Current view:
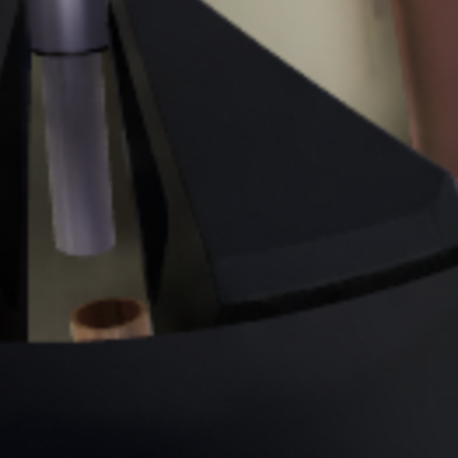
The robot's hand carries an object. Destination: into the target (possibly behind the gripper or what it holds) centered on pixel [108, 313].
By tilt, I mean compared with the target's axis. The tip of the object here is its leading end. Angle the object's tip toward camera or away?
toward
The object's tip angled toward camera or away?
away
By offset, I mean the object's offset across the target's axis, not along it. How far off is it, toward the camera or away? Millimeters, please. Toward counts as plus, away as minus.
-3 mm
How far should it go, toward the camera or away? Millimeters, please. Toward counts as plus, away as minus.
+3 mm
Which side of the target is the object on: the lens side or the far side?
the far side
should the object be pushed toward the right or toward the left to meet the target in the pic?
toward the right
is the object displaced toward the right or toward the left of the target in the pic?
toward the left
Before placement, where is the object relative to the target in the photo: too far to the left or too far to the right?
It's too far to the left.
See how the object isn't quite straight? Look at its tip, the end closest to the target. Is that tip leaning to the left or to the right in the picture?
Left
